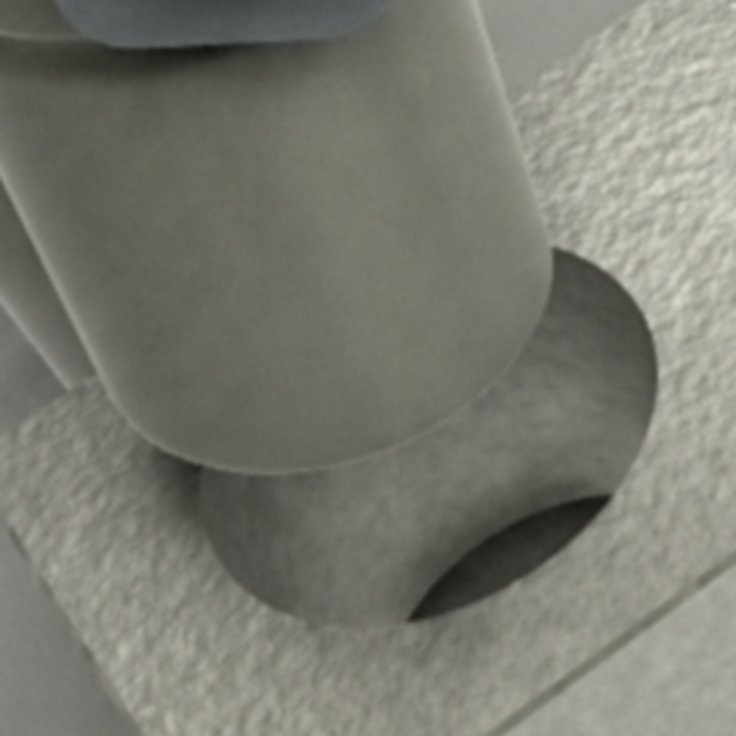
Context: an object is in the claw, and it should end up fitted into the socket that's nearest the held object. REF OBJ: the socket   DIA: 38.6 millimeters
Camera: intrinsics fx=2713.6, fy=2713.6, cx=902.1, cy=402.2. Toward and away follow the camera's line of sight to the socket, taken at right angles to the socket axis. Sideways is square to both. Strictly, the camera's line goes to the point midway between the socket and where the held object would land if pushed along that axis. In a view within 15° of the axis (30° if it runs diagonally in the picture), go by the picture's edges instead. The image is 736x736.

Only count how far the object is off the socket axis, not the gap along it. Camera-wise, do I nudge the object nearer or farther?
nearer
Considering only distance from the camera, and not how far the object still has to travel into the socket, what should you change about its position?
Move it closer to the camera
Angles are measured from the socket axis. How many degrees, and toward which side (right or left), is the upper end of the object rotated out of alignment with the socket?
8° to the right
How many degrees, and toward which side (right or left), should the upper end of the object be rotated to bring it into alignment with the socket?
8° to the left
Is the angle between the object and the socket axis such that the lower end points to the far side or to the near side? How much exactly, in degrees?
Near side, 2°
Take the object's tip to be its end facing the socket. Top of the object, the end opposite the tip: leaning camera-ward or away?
Away
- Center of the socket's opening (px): [426, 423]
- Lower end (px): [336, 321]
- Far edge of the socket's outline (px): [339, 286]
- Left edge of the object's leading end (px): [127, 418]
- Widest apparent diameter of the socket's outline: 490 px
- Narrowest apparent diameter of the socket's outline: 343 px
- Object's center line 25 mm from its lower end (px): [239, 80]
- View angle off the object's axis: 50°
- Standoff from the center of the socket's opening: 4.1 mm
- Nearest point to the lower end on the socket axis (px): [407, 391]
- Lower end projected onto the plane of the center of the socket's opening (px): [356, 353]
